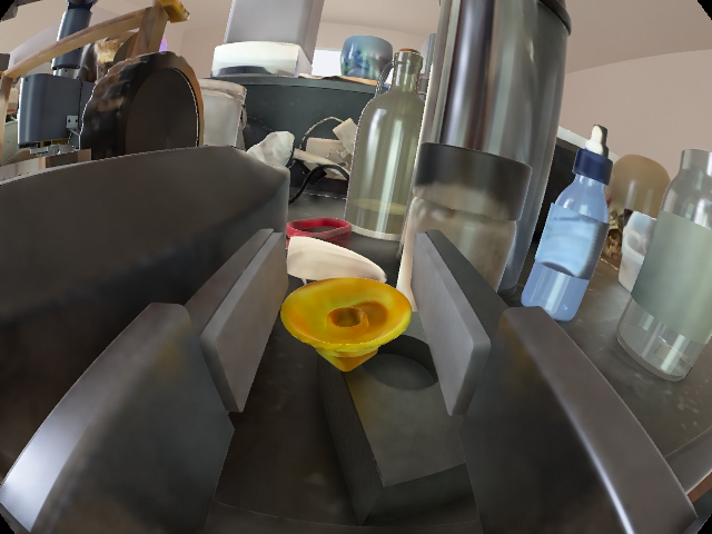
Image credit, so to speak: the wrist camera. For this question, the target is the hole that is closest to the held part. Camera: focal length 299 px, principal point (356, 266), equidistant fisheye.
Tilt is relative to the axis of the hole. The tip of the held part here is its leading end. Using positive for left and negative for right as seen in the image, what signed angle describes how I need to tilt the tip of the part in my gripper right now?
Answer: 7°

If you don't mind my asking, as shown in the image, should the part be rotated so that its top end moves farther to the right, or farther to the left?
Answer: Its top end should move 7° farther to the right.

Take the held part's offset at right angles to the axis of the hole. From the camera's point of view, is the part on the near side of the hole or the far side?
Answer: The near side.

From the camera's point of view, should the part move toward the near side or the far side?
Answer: Toward the far side.

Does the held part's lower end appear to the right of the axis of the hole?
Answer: no

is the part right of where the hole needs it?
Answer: no

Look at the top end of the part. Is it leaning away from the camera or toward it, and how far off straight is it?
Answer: Toward the camera, 3 degrees

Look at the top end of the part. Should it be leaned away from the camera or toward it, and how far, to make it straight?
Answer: Away from the camera, 3 degrees
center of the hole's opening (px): (402, 358)
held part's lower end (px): (346, 351)
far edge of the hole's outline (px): (404, 334)
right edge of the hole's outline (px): (444, 367)
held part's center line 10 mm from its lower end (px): (346, 325)
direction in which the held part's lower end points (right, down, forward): [-0.01, 0.91, 0.41]
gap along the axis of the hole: 3.6 mm
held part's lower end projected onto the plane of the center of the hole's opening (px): (345, 360)
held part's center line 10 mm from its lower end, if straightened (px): (351, 325)
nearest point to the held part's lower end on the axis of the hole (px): (404, 350)
